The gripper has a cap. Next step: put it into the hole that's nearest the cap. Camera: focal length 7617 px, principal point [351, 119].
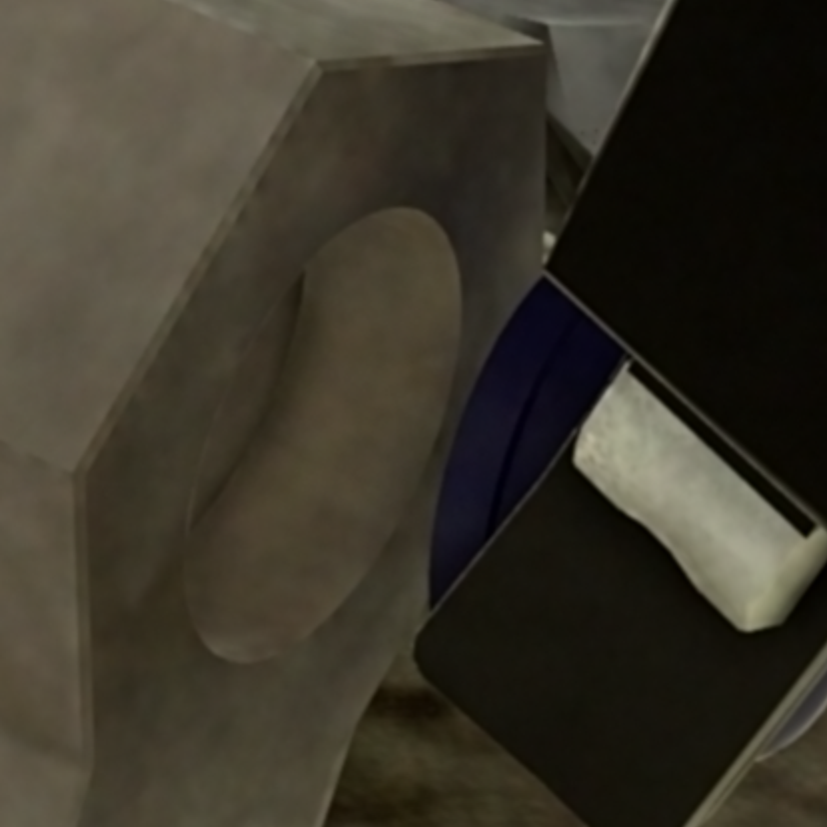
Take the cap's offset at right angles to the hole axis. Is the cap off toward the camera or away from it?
away
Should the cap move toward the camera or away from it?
toward
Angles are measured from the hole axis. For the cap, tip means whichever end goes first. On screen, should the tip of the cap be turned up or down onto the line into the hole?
up
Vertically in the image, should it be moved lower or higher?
Lower
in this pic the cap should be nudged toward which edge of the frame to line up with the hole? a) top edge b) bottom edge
b
